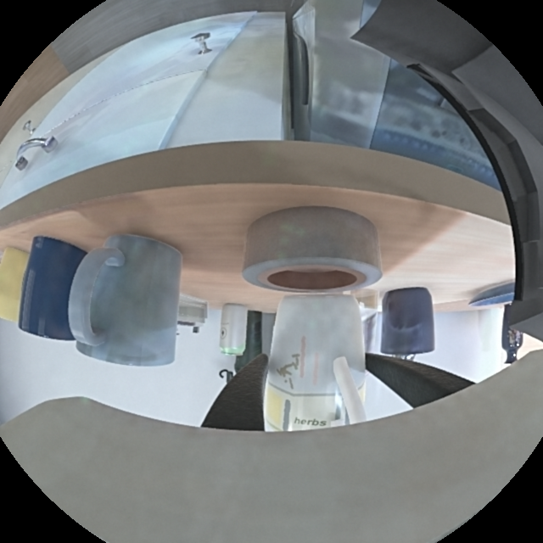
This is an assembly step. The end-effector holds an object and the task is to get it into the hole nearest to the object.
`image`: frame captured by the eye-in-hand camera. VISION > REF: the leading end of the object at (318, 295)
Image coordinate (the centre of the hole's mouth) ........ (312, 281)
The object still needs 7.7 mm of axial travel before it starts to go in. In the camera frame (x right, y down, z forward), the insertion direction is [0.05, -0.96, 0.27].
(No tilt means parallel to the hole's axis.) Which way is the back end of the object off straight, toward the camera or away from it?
Away from the camera, by 12°.

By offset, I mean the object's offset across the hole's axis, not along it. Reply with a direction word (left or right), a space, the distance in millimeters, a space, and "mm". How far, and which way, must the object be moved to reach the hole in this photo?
left 4.5 mm

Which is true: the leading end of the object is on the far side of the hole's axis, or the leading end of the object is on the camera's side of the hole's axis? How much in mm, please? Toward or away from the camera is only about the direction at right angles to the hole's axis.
Hard to tell from this view: somewhere between 4.0 mm to the far side and 16.0 mm to the far side. I'd look again from closer, or from another side.

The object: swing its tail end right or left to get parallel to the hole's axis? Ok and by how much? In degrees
0 degrees

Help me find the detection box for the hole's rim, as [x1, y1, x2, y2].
[266, 268, 357, 289]

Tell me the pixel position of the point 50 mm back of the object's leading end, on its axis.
(316, 367)

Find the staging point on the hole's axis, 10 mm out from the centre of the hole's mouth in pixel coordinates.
(311, 296)

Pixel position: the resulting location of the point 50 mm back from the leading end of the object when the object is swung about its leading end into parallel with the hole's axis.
(316, 371)

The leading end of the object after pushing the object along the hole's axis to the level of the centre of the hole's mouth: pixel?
(318, 283)

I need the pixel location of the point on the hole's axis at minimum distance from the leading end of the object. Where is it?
(311, 293)
